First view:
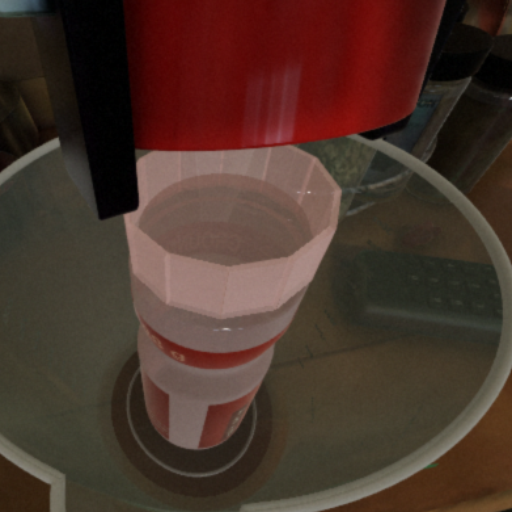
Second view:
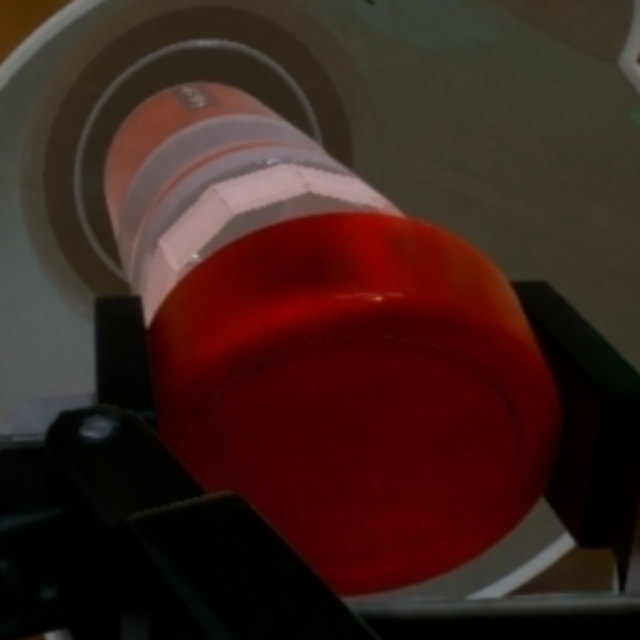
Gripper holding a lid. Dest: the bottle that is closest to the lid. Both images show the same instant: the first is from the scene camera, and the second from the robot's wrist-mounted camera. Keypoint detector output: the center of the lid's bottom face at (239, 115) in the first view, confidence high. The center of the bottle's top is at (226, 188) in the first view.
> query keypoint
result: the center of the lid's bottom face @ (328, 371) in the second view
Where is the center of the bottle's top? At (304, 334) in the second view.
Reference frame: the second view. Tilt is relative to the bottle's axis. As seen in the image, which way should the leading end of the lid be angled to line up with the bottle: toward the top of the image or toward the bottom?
bottom
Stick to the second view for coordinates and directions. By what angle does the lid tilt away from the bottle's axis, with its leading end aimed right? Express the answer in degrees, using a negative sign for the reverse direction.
4
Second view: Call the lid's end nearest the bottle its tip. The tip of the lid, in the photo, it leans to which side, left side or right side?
right
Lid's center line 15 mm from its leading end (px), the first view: (242, 10)
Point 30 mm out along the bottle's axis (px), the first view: (249, 20)
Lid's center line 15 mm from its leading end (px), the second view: (345, 443)
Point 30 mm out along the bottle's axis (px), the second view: (359, 411)
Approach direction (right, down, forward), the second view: [-0.04, -0.30, 0.95]
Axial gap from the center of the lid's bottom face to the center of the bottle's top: 15.8 mm
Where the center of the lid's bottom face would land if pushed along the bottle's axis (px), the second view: (302, 334)
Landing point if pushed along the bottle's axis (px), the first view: (228, 188)
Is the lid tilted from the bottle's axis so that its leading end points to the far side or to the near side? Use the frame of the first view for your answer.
Near side
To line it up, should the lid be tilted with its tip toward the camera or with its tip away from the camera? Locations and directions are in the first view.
Tilt it 18° with its tip away from the camera.
